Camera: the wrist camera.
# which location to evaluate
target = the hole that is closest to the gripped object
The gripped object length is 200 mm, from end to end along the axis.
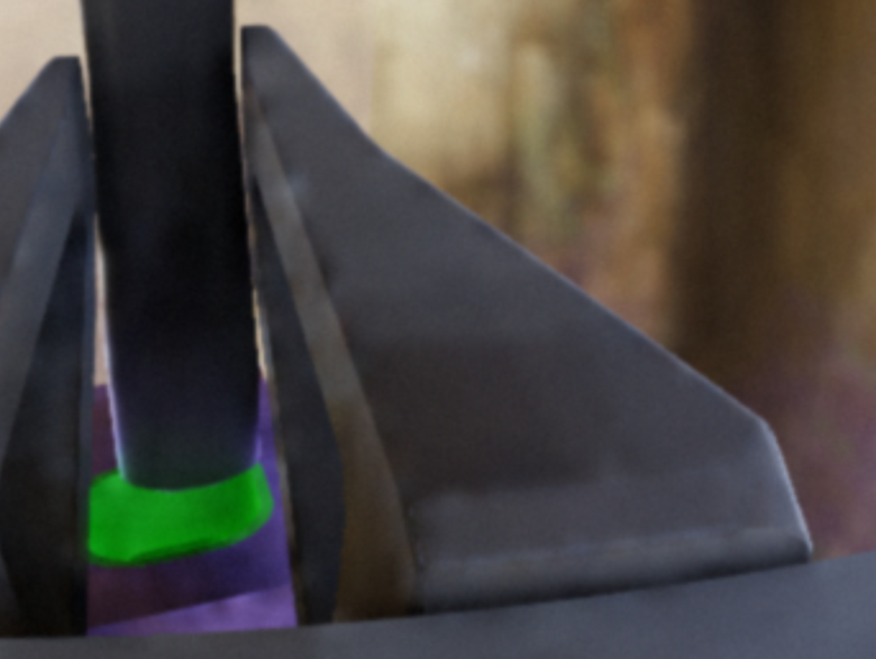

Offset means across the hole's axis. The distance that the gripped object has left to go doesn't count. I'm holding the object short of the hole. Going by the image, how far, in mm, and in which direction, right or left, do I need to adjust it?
3.4 mm, left
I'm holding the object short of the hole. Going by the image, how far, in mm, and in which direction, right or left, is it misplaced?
3.4 mm, right
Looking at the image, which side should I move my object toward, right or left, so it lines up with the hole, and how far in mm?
Left, 3.4 mm
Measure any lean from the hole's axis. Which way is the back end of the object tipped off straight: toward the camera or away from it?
The back end is tipped toward the camera.
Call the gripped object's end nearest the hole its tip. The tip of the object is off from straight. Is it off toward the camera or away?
away
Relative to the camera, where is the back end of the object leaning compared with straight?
Toward the camera
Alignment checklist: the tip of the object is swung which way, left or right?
left
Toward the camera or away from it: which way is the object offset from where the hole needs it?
Away
